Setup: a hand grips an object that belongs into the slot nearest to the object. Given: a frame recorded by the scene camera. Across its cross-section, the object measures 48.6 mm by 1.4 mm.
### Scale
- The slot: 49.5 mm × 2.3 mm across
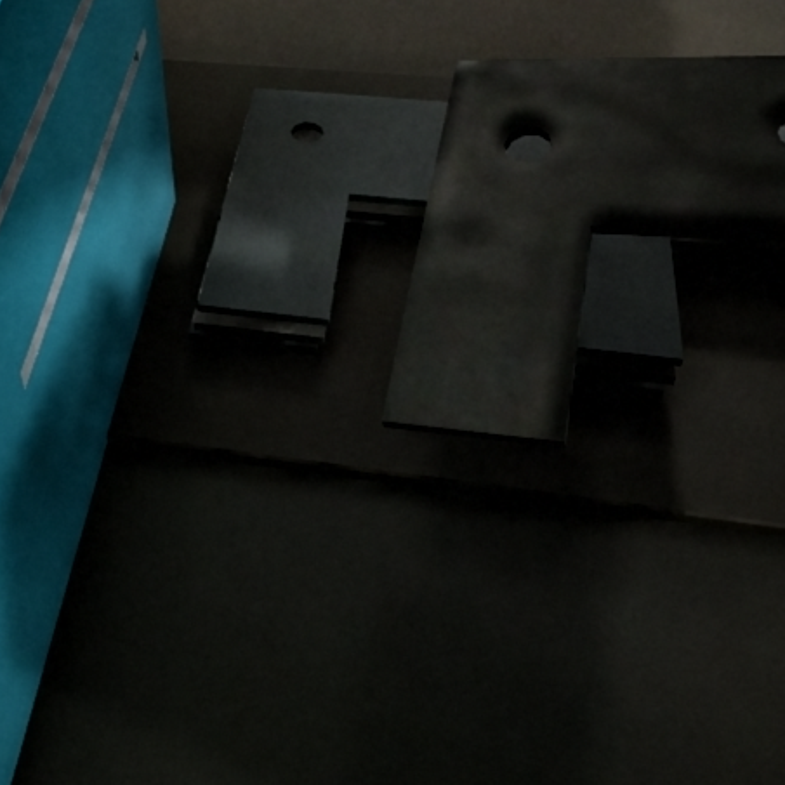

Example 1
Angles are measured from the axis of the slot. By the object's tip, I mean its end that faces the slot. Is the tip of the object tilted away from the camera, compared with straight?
Yes
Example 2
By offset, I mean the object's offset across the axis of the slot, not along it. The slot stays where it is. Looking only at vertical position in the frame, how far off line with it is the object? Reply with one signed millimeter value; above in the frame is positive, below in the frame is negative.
-1.8 mm
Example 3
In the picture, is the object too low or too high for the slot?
It's too low in the picture.
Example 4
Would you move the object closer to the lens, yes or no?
Yes
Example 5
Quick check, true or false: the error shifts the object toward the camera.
False
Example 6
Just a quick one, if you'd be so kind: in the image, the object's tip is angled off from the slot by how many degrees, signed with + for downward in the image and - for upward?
+2.7°
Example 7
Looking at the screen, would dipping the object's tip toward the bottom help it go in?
No
